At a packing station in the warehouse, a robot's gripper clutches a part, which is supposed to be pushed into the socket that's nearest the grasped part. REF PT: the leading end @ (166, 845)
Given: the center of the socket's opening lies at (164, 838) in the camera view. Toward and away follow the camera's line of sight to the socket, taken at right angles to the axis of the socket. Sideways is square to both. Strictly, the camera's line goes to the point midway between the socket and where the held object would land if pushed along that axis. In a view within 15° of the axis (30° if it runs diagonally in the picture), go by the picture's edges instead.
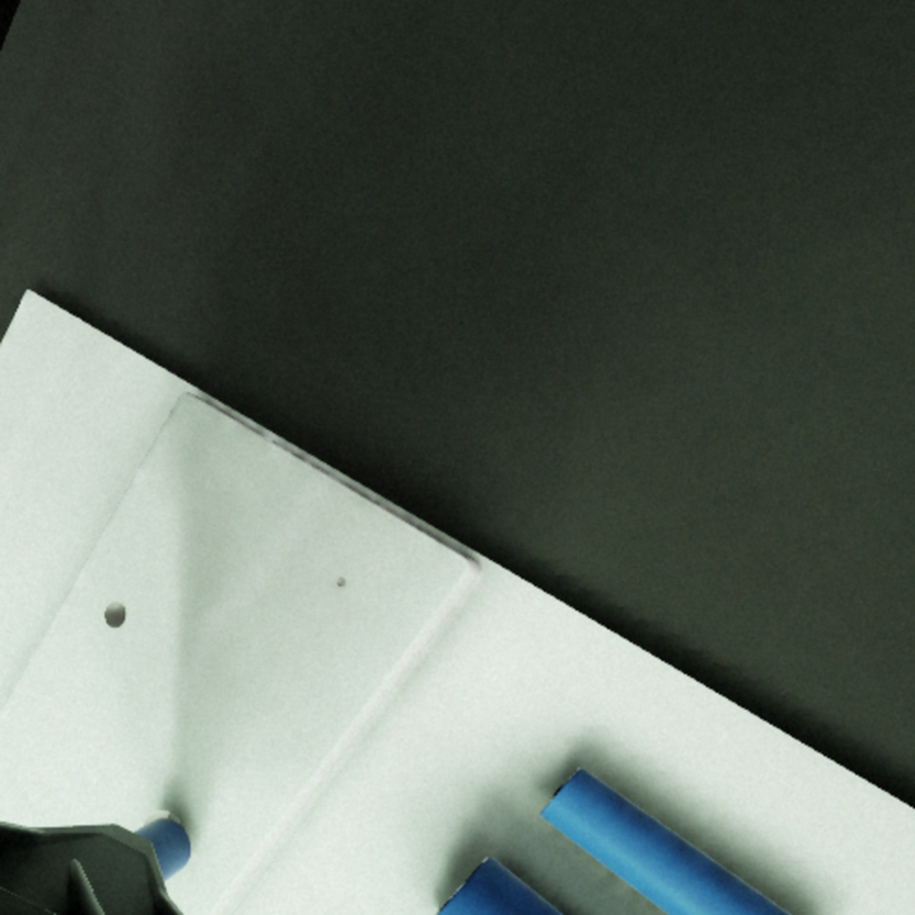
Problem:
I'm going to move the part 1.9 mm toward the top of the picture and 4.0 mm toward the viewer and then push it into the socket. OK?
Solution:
No. That move goes the wrong way. Swing the part's rear end 6° toward the top of the picture and 8° away from the viewer, pivoting on its leading end. Move the part 1.9 mm toward the top of the picture and 4.0 mm away from the viewer. Then push it straight in.
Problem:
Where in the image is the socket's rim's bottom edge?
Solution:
(173, 867)
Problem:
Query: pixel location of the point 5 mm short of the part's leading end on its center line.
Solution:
(159, 849)
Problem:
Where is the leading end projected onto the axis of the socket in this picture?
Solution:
(154, 842)
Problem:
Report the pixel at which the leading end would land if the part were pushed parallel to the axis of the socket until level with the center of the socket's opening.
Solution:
(176, 841)
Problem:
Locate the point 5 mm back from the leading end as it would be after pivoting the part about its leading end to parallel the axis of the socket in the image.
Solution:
(157, 848)
